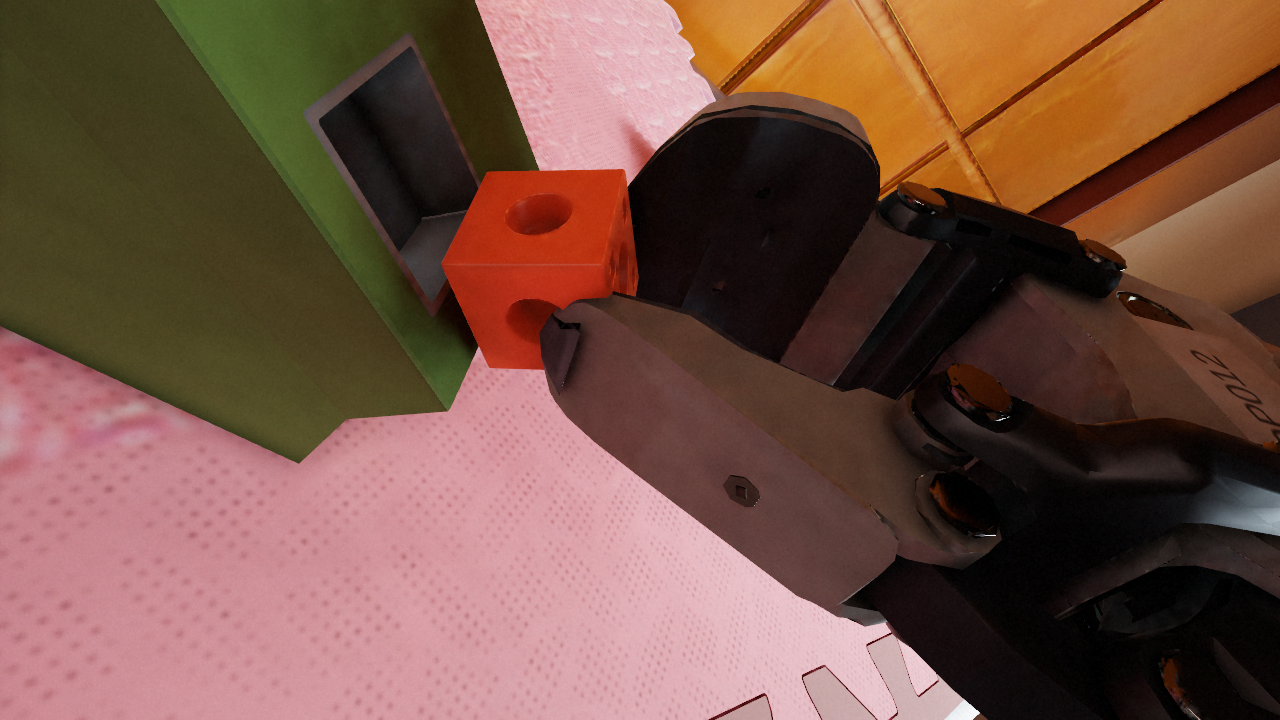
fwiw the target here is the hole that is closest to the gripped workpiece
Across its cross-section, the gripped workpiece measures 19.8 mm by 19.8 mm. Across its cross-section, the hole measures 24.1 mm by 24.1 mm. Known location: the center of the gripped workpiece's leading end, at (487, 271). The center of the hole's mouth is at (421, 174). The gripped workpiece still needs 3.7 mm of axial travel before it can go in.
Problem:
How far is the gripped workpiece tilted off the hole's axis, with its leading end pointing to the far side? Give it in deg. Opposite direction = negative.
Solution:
-4
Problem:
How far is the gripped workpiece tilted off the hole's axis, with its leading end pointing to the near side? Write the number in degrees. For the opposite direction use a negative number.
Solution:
4
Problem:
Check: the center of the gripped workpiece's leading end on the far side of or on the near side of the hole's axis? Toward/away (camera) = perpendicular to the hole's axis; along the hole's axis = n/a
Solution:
far side
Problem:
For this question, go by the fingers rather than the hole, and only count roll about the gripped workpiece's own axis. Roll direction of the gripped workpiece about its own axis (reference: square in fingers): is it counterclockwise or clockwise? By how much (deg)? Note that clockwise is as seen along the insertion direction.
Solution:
counterclockwise, 9°
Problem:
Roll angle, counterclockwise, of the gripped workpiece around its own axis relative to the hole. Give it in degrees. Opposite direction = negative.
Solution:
6
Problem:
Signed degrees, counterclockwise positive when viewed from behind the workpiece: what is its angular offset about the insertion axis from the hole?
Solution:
+6
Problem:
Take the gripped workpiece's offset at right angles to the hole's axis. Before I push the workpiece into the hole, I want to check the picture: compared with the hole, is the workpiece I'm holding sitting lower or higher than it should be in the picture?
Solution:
lower
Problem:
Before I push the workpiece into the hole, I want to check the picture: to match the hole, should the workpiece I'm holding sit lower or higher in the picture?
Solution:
higher
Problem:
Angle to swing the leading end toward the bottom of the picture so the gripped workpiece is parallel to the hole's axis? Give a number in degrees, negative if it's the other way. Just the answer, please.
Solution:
8
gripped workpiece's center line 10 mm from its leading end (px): (555, 271)
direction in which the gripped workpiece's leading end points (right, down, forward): [-0.99, -0.03, 0.14]
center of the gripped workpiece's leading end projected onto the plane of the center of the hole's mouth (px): (463, 274)
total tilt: 9°
